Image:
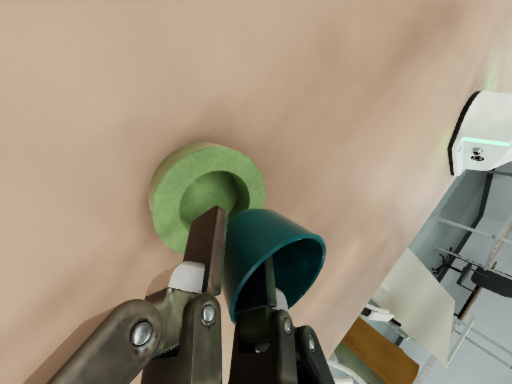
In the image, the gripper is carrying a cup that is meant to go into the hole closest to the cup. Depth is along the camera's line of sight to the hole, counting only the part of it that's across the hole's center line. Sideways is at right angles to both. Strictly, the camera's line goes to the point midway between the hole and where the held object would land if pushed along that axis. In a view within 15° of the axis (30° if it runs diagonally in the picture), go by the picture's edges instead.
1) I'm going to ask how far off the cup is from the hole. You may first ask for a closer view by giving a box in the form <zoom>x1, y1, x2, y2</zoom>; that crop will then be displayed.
<zoom>120, 150, 310, 340</zoom>
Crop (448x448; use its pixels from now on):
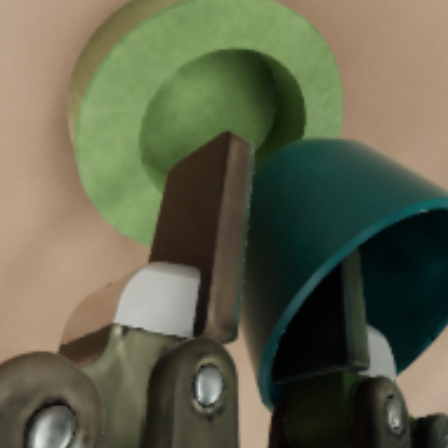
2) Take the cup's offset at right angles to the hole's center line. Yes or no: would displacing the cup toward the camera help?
Yes
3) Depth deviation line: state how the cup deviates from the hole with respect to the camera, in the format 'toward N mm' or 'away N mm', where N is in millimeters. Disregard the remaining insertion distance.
away 12.7 mm
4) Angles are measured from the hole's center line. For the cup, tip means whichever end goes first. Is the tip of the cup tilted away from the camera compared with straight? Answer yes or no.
no
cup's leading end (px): (296, 200)
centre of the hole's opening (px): (230, 133)
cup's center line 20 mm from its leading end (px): (331, 244)
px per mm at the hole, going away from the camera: 2.5
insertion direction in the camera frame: [-0.52, -0.31, 0.80]
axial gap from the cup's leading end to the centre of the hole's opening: 34.1 mm
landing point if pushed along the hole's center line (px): (251, 154)
